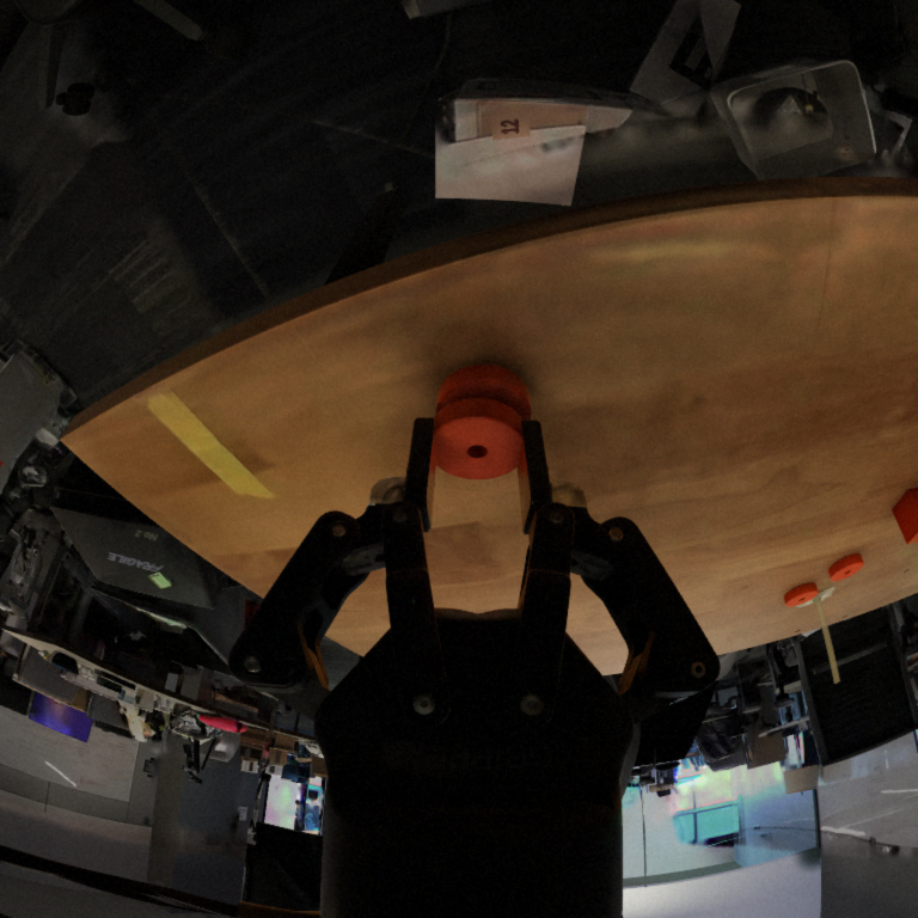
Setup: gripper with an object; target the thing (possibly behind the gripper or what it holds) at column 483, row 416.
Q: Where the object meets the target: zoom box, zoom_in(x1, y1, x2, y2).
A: zoom_in(370, 290, 570, 490)
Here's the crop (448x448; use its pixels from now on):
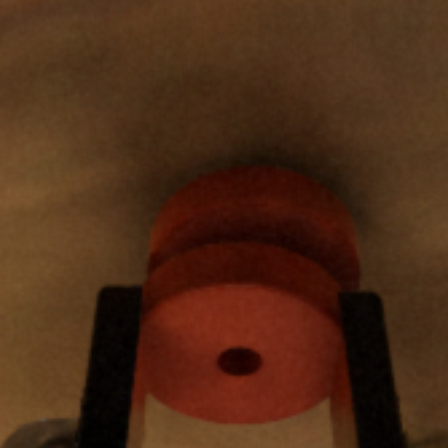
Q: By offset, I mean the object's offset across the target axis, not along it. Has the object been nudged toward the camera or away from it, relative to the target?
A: Away from it
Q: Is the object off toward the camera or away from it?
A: away
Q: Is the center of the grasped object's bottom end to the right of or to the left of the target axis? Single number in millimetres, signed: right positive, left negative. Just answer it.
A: -2.3
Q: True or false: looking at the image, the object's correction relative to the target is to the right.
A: True
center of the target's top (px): (254, 282)
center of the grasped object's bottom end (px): (240, 315)
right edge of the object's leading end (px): (347, 316)
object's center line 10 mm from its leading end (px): (240, 360)
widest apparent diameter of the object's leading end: 214 px
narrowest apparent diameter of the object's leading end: 144 px
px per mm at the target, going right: 5.8
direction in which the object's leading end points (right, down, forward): [0.03, -0.78, 0.62]
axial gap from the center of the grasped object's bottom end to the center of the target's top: 4.4 mm
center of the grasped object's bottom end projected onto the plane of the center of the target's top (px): (240, 297)
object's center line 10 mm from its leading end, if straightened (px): (240, 360)
